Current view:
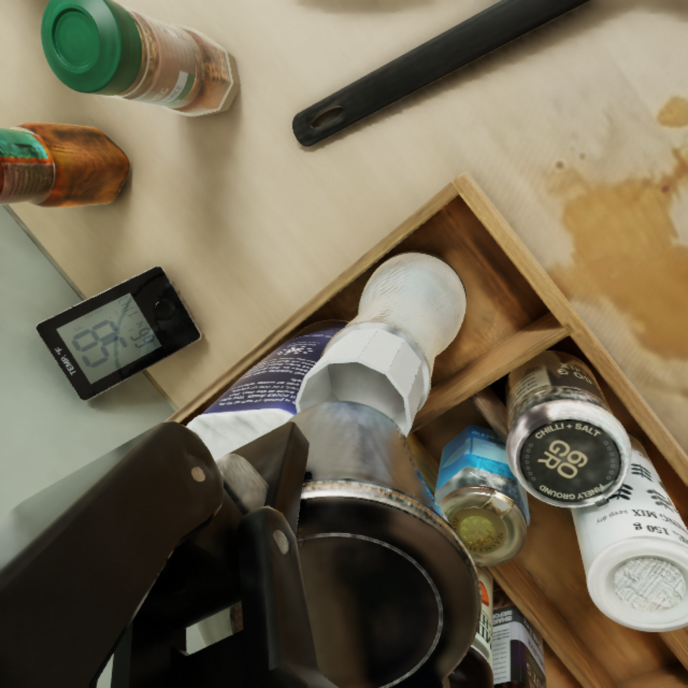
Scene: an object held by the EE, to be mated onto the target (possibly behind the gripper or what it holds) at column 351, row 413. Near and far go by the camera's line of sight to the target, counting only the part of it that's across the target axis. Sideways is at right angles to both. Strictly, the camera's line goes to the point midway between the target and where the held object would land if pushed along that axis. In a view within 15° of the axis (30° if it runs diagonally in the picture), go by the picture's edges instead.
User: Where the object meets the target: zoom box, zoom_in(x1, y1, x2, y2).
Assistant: zoom_in(100, 298, 490, 688)
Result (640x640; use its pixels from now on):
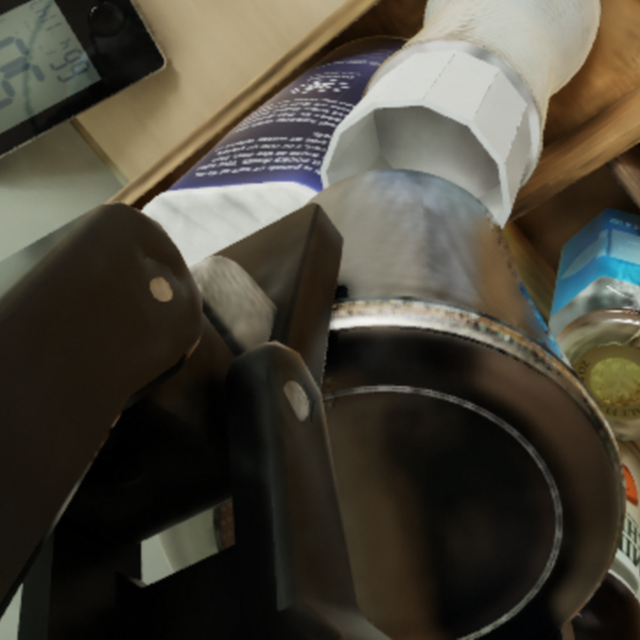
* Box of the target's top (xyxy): [321, 98, 510, 275]
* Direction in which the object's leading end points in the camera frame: [0.01, -0.33, 0.94]
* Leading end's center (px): (395, 274)
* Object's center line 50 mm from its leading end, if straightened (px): (304, 451)
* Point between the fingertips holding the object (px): (389, 389)
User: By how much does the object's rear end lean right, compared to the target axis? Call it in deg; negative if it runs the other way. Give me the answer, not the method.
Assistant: 13
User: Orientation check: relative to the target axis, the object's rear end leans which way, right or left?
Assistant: Right
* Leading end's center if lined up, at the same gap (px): (395, 220)
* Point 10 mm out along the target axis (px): (400, 211)
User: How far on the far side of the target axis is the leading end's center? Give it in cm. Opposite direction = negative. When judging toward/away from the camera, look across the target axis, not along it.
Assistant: 1.12
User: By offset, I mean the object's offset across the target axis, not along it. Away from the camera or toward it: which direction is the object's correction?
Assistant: Toward the camera.
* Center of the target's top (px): (413, 190)
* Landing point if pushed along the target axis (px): (412, 241)
